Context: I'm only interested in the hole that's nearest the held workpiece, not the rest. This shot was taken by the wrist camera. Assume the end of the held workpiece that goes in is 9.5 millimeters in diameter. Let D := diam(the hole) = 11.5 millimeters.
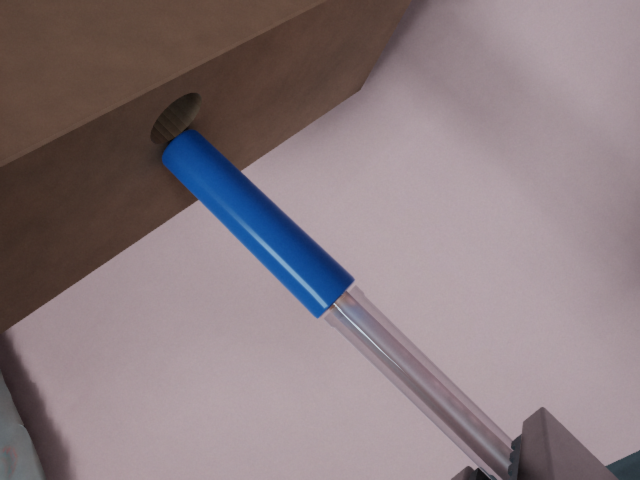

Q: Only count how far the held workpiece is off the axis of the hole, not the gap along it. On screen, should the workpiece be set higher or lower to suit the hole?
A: higher

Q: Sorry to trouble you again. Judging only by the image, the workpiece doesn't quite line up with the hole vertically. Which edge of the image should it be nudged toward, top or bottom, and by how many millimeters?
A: Top, 3.2 mm

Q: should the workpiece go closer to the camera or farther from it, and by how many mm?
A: closer to the camera, 8.0 mm

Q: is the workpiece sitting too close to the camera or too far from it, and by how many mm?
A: too far from the camera, 8.0 mm
